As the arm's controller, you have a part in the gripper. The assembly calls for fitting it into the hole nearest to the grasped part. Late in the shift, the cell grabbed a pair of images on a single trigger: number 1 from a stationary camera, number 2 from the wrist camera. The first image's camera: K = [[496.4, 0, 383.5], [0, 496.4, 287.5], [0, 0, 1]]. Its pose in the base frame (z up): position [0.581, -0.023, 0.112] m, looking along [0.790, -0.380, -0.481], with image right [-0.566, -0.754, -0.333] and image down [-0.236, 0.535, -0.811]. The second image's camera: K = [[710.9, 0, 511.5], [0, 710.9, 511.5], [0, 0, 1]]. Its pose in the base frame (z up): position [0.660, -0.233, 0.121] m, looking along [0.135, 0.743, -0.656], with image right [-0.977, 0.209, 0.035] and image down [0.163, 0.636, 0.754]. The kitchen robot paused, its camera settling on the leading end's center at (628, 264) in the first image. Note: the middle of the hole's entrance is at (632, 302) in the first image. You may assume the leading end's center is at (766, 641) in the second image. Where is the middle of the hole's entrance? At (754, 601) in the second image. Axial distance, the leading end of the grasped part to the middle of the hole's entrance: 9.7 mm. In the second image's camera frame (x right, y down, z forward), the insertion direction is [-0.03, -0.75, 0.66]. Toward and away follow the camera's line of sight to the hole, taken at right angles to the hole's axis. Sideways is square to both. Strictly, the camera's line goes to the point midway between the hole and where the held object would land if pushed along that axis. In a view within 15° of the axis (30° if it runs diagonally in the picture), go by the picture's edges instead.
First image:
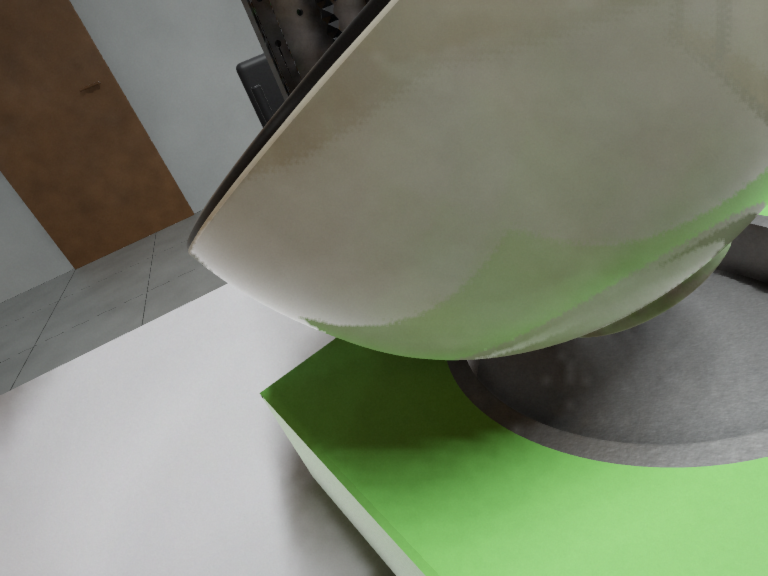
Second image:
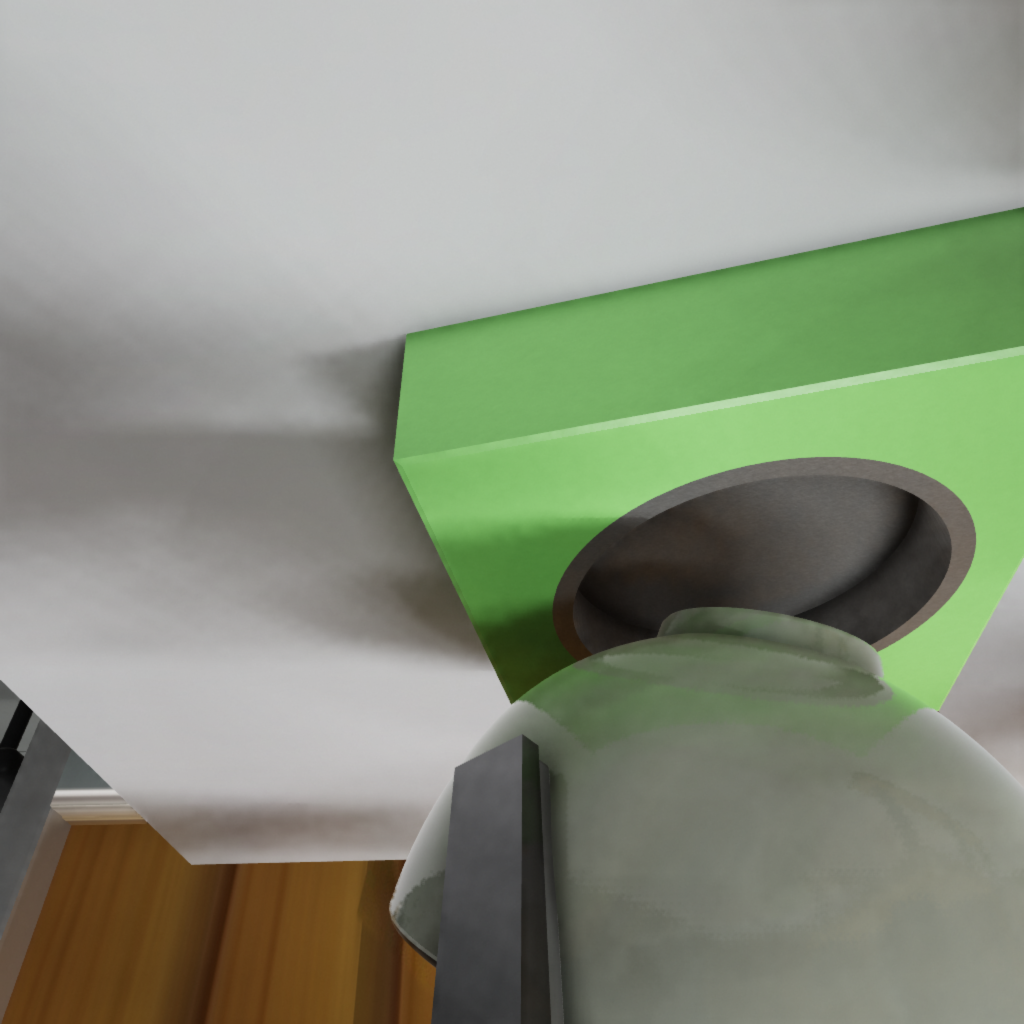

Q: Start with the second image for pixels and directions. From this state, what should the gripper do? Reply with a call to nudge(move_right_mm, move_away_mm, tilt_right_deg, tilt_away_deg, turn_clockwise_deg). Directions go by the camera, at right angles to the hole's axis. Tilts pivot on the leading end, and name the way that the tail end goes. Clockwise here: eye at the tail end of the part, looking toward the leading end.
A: nudge(0.0, 0.1, 23, -11, 0)
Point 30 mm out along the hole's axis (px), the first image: (617, 173)
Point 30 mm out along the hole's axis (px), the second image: (797, 741)
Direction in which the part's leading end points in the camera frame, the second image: [0.26, -0.90, 0.36]
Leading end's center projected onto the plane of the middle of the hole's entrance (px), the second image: (754, 600)
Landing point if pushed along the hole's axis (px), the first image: (632, 302)
